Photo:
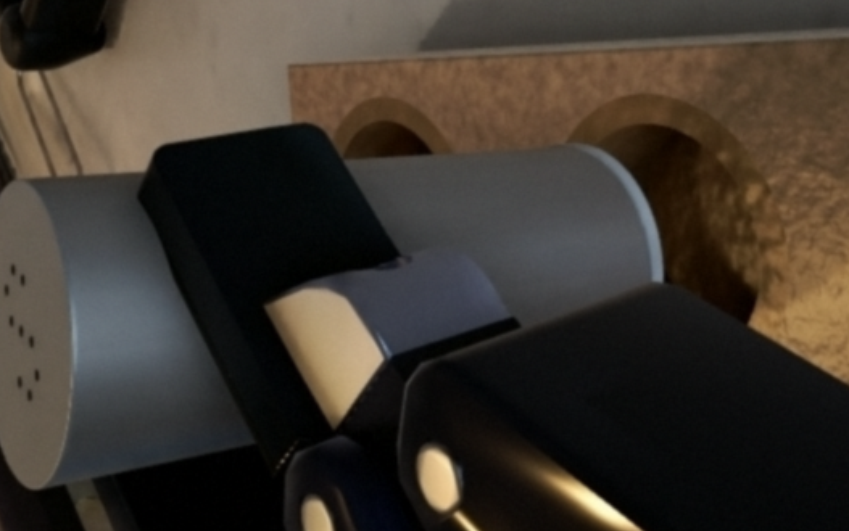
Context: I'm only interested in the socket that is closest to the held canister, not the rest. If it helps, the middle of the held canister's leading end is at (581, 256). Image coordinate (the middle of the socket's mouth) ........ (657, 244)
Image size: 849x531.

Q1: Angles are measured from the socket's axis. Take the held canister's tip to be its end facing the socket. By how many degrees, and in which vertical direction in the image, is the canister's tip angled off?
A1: 6° down

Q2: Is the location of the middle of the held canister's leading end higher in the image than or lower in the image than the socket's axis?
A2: higher

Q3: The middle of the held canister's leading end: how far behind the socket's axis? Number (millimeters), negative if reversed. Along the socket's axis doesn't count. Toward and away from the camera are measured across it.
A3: -4.6

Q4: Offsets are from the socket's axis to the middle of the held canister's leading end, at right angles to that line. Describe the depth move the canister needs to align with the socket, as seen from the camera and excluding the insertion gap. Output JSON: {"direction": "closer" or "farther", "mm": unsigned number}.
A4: {"direction": "farther", "mm": 4.6}

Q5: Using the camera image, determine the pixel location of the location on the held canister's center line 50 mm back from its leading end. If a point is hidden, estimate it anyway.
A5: (273, 299)

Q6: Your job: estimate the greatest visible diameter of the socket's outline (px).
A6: 248 px

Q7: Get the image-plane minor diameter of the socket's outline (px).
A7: 184 px

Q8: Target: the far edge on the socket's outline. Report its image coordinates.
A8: (574, 268)

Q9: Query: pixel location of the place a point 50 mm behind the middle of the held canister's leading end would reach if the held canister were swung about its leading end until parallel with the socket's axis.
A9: (294, 339)

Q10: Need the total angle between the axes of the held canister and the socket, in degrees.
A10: 7°
